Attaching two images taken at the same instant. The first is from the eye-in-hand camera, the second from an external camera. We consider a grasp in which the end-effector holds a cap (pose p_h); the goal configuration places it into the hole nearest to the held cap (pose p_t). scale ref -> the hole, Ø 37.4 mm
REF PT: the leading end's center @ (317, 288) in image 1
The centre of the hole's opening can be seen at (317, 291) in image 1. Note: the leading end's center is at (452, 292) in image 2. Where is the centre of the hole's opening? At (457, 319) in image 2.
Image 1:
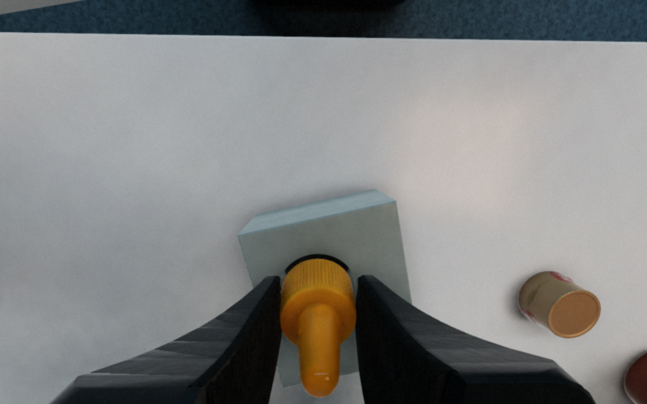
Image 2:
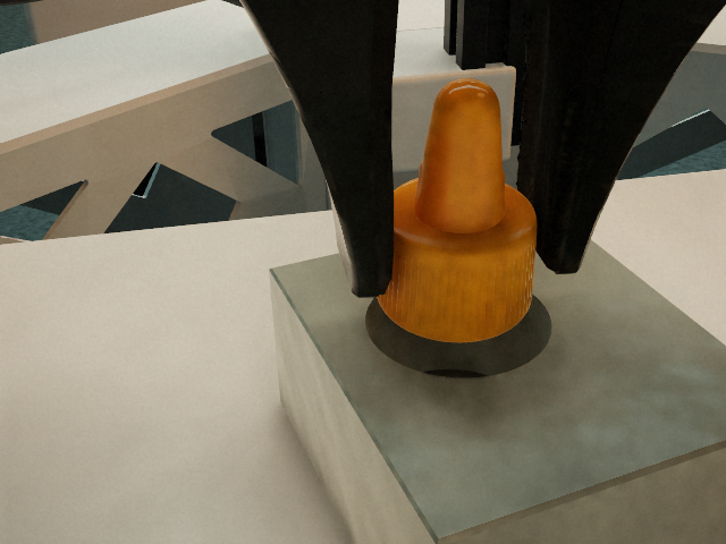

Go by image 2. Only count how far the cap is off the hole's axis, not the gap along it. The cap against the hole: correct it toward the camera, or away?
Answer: toward the camera
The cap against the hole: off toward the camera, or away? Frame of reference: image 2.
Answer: away
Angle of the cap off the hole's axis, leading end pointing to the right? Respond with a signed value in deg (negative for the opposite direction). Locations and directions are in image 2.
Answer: -2
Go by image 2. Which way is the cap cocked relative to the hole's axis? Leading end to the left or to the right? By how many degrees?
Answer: Left, 2°
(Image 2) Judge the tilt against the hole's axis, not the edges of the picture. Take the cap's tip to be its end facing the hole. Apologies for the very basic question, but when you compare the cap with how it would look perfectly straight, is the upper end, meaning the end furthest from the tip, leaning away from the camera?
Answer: No
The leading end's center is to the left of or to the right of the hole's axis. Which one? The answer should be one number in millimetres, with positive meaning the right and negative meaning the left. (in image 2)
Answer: -1.2
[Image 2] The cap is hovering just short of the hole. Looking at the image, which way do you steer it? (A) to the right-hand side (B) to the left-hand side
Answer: A
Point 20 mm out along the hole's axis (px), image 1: (318, 318)
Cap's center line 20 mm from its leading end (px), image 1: (318, 321)
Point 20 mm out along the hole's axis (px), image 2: (461, 233)
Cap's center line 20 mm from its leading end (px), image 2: (459, 209)
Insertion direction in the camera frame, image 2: [0.02, 0.85, 0.53]
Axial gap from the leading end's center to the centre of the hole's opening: 4.2 mm
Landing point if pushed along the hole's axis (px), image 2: (452, 309)
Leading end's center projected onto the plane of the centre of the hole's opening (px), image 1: (317, 284)
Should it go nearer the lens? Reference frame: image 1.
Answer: No
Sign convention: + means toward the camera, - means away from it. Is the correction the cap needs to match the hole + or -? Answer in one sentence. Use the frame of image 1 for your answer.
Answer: The correction is -.
